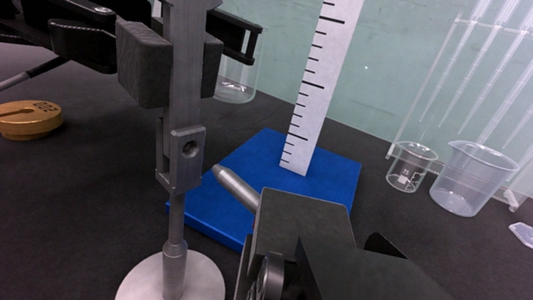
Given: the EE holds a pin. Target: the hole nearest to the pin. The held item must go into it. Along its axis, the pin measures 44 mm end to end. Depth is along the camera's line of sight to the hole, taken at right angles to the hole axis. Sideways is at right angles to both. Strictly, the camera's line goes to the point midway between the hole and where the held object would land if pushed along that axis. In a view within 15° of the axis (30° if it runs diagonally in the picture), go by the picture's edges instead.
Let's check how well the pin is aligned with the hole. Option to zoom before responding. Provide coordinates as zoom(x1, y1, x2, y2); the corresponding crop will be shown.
zoom(140, 90, 290, 240)
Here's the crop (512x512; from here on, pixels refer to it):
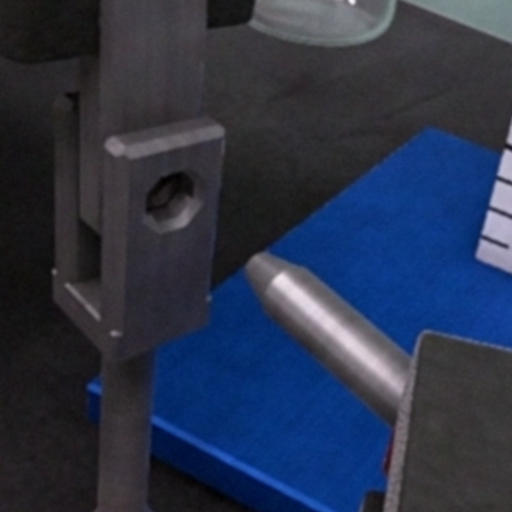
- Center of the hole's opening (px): [174, 200]
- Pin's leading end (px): [255, 263]
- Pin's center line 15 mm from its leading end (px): [372, 366]
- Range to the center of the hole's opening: 9.1 cm
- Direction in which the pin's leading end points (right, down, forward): [-0.71, -0.50, 0.50]
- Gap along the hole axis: 15.2 mm
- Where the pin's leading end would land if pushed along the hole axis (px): [158, 180]
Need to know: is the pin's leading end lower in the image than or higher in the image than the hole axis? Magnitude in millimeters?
Higher, 0.5 mm
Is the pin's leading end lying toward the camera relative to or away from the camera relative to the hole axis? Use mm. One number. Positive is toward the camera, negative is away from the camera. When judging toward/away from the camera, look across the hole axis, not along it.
3.4
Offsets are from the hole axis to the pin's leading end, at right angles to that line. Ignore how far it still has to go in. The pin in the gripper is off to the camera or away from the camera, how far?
To the camera, 3.4 mm.
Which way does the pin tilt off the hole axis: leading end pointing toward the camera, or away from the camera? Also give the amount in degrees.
Toward, 1°
